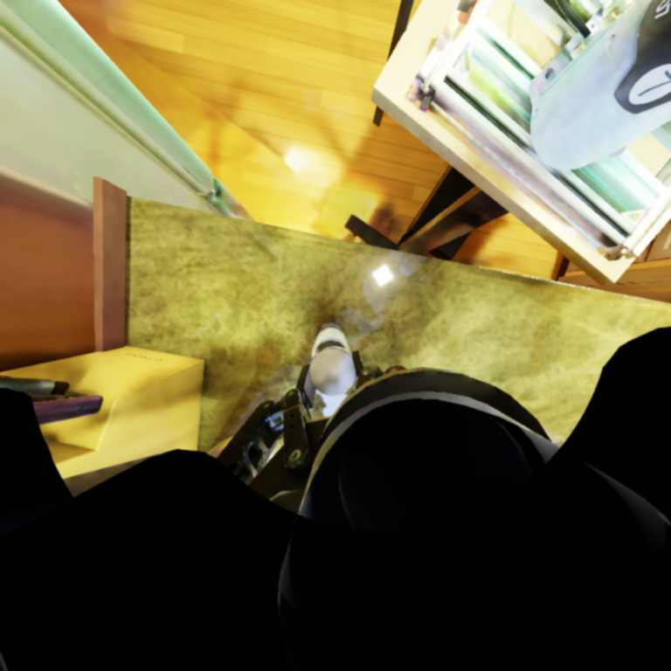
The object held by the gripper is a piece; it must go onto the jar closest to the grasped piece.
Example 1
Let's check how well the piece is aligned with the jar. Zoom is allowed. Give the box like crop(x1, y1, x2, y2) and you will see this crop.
crop(270, 330, 370, 430)
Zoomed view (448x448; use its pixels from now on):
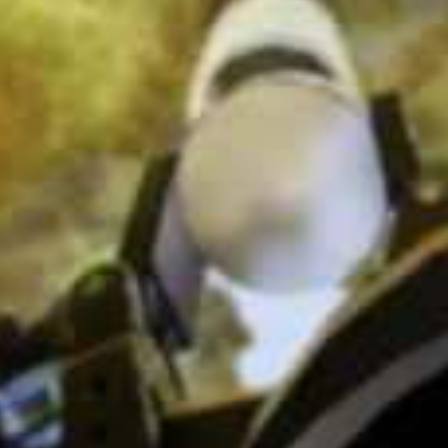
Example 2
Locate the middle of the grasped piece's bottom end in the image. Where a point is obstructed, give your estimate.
(289, 175)
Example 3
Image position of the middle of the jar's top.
(273, 122)
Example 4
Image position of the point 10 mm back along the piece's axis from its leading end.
(282, 185)
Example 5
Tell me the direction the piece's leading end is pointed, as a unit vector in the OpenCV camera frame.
[0.14, -0.02, 0.99]
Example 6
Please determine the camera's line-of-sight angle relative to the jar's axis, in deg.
16
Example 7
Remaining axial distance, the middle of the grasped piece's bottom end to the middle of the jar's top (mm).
Hard to tell at this size: about 10 to 31 mm. A closer look would settle it.
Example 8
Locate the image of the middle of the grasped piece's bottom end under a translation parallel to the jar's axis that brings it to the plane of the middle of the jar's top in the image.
(288, 156)
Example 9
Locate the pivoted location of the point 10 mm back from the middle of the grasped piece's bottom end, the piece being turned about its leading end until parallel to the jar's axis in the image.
(290, 191)
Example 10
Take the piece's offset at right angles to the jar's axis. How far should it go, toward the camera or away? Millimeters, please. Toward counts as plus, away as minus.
+8 mm
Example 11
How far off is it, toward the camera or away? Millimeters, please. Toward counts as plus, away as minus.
-8 mm
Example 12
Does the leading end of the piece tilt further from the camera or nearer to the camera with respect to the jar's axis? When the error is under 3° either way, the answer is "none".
further
